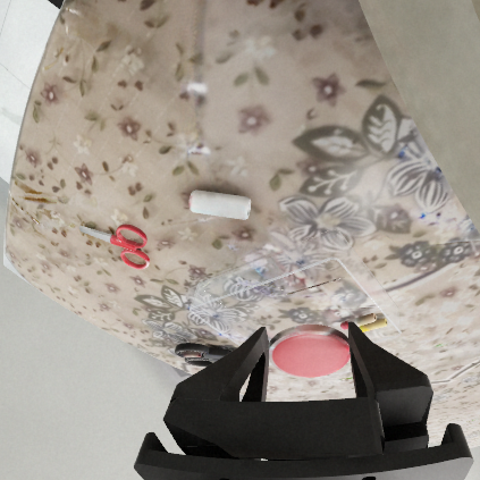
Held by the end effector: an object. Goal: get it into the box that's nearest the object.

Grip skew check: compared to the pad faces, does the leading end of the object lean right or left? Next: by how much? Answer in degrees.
Can't tell exactly from this view: probably between 23° left and 5° right. A closer look or another angle would help.
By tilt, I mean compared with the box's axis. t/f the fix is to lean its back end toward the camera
false
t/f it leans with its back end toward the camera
true
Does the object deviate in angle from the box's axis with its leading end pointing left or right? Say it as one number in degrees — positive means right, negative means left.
-5
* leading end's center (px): (309, 349)
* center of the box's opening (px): (295, 325)
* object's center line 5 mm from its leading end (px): (310, 356)
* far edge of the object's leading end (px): (307, 370)
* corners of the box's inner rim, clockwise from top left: (188, 309), (335, 257), (401, 334), (271, 365)
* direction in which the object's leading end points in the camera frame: [-0.05, -0.53, 0.84]
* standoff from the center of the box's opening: 15.4 mm
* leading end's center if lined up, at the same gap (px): (293, 348)
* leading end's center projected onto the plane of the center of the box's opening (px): (311, 326)
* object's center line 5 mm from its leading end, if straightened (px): (309, 356)
